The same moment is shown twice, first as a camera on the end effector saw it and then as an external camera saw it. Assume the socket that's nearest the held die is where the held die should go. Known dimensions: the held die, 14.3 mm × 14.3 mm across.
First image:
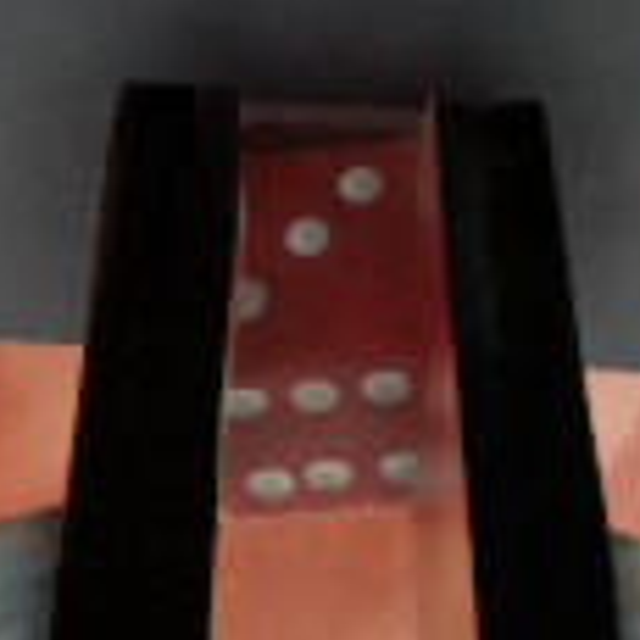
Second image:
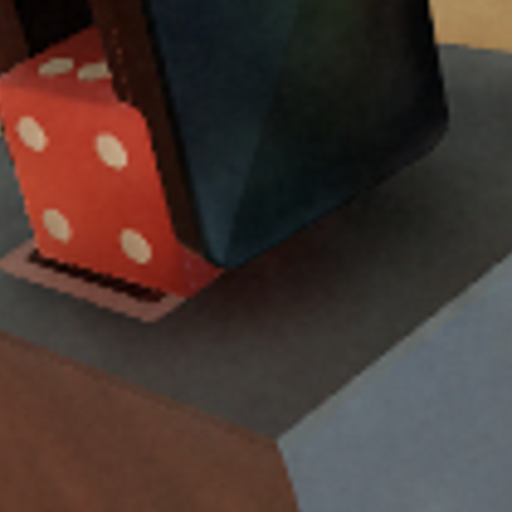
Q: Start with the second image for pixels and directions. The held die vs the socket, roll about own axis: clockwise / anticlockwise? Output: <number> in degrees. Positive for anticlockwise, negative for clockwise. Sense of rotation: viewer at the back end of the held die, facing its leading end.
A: 7
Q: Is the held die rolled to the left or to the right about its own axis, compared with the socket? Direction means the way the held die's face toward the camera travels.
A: Right
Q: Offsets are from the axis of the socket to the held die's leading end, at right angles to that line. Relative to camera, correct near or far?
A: Far
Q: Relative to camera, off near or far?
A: Near
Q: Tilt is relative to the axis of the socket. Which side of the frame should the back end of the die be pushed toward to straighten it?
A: Left
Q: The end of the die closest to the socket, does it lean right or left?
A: It leans left.
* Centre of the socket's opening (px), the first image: (279, 206)
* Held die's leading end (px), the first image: (320, 226)
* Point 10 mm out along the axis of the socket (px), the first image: (265, 351)
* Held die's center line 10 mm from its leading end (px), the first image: (323, 371)
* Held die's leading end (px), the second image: (175, 228)
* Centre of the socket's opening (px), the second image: (159, 229)
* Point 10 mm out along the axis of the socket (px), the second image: (119, 106)
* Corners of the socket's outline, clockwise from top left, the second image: (20, 259), (165, 163), (304, 197), (153, 305)
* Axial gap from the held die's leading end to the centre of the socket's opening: 1 mm
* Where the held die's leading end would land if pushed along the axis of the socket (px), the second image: (179, 239)
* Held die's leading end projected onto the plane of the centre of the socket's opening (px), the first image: (321, 213)
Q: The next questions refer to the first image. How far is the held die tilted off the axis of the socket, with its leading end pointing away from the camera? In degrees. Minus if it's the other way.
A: 1
